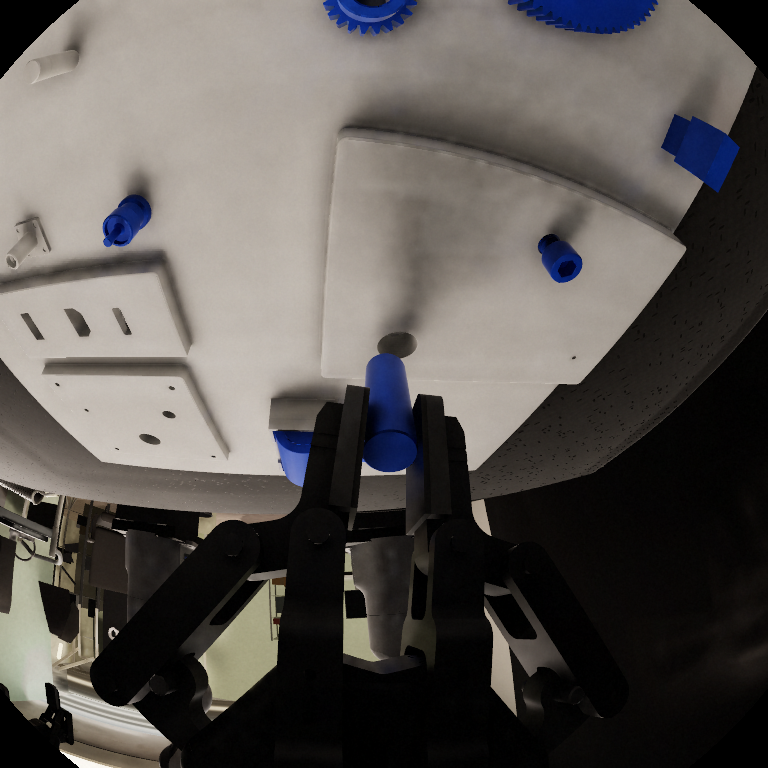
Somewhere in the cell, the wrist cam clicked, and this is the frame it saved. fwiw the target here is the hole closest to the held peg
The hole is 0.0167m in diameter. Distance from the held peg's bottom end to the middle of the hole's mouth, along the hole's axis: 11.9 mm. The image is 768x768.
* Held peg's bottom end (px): [385, 370]
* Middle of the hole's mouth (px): [397, 346]
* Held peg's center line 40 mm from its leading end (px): [389, 433]
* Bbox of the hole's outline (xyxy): [377, 332, 417, 358]
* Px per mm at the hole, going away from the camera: 1.6
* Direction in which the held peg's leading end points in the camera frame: [-0.02, -0.49, 0.87]
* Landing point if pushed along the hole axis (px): [382, 348]
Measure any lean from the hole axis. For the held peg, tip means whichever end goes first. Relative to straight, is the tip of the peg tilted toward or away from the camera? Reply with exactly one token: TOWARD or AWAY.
AWAY
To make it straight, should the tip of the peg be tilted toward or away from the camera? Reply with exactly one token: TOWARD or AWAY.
TOWARD
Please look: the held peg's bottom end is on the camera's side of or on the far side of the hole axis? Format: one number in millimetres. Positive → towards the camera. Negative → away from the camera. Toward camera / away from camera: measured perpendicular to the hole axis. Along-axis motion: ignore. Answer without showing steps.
0.0
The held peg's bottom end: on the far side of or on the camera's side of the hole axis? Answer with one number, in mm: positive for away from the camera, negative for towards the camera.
0.0
